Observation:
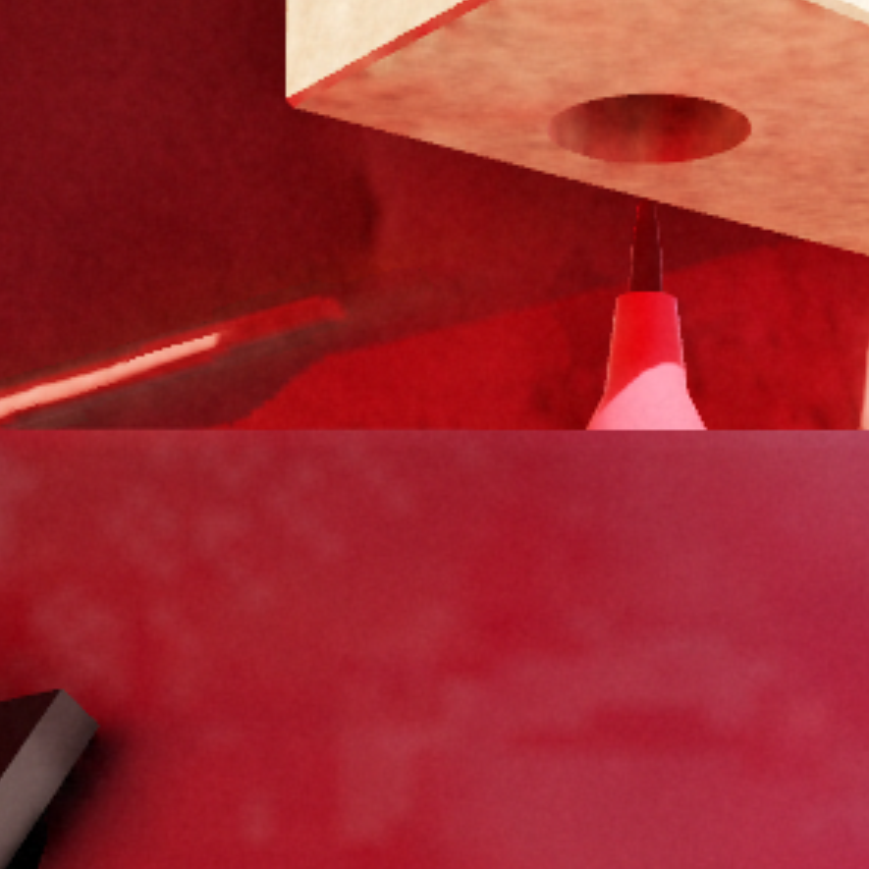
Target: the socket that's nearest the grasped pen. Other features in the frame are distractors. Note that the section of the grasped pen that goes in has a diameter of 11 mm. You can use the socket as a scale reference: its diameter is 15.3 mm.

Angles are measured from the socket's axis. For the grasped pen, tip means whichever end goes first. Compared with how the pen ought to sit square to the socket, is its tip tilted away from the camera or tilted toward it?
Away from the camera
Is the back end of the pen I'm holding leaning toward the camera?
Yes.
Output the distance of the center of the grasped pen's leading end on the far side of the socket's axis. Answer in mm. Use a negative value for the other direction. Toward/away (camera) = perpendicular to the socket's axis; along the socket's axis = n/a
0.1
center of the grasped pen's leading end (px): (646, 197)
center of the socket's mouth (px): (649, 130)
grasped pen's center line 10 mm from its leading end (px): (646, 326)
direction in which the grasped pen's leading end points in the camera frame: [0.00, -0.98, 0.18]
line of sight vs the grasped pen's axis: 69°
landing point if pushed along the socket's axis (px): (645, 131)
